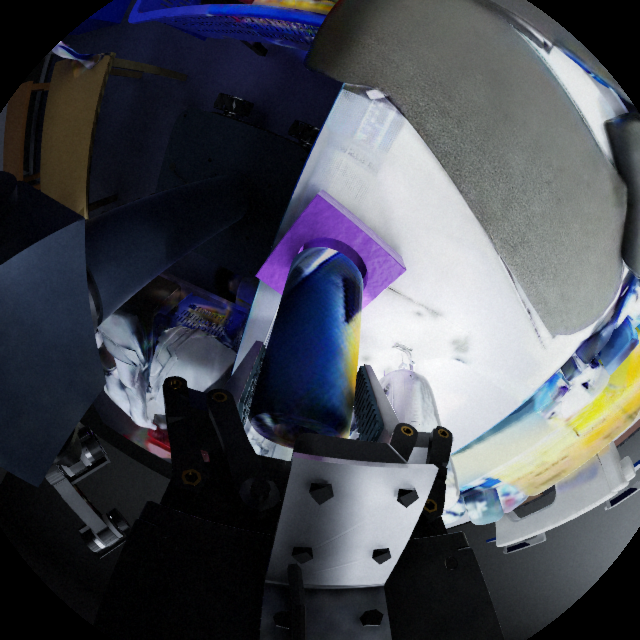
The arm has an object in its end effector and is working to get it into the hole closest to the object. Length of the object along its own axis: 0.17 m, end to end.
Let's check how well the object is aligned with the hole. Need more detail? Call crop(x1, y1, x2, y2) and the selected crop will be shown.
crop(170, 170, 460, 460)
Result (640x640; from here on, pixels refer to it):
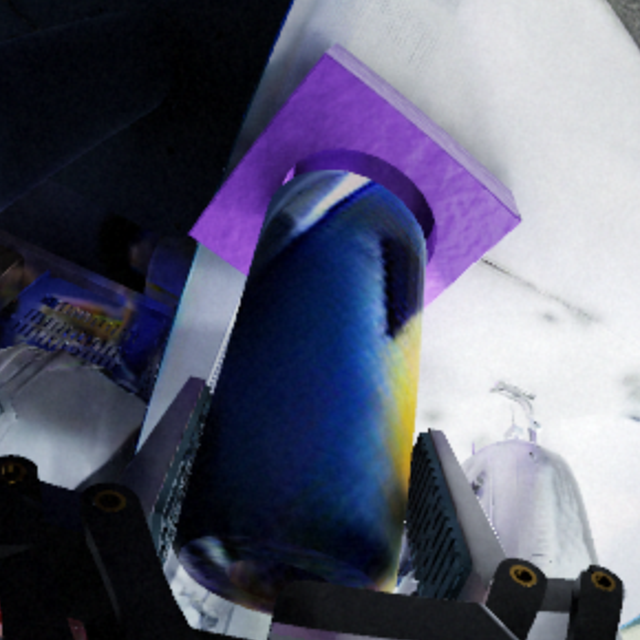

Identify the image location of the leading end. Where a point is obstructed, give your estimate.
(347, 235)

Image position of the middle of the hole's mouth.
(358, 220)

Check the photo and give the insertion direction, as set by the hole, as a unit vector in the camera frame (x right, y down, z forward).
[0.14, -0.57, 0.81]

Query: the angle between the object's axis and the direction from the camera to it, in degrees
30

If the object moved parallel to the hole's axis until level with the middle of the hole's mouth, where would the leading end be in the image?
(350, 226)

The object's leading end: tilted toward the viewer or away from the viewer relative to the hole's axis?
Toward

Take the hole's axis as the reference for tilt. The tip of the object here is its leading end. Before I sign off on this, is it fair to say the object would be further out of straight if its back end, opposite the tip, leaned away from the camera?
Yes

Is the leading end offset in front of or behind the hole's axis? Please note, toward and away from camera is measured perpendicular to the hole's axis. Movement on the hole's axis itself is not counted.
Behind

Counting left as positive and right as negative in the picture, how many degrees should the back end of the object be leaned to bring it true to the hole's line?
4°

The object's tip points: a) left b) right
a

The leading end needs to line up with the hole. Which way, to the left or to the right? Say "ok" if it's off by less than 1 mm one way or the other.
Right

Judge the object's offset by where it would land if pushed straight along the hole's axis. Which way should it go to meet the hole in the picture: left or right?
Right
